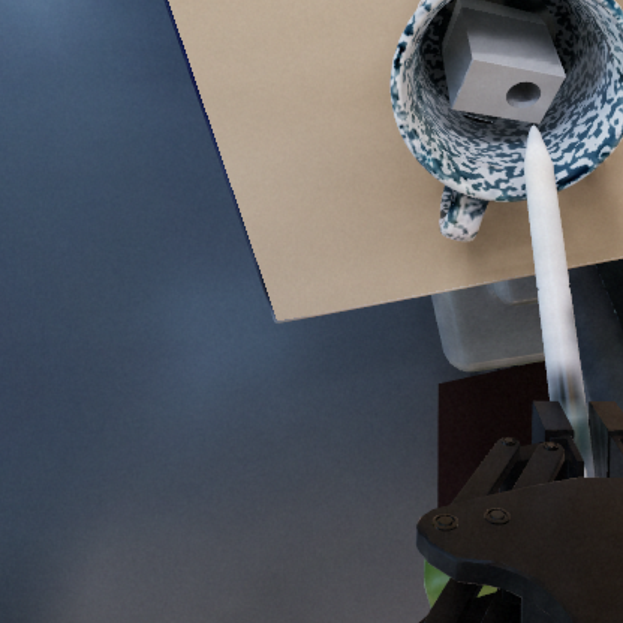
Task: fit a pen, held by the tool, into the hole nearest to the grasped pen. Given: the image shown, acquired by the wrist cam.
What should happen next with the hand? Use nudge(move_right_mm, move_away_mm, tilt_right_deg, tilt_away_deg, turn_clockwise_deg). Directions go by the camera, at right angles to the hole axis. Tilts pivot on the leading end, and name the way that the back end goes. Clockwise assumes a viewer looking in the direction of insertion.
nudge(-0.3, 6.3, 8, -18, 0)

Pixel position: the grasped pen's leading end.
[533, 126]

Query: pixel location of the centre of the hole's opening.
[523, 95]

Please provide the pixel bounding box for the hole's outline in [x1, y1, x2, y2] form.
[506, 81, 540, 108]

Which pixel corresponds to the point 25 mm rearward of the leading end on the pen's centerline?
[541, 189]

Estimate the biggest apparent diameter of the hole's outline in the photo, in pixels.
35

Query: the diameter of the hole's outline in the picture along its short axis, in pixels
25

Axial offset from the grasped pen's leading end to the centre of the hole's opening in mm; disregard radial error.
24.3 mm

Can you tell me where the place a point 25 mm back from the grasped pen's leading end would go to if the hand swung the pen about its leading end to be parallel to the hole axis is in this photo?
[548, 176]

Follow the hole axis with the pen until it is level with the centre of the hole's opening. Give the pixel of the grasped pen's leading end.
[520, 84]
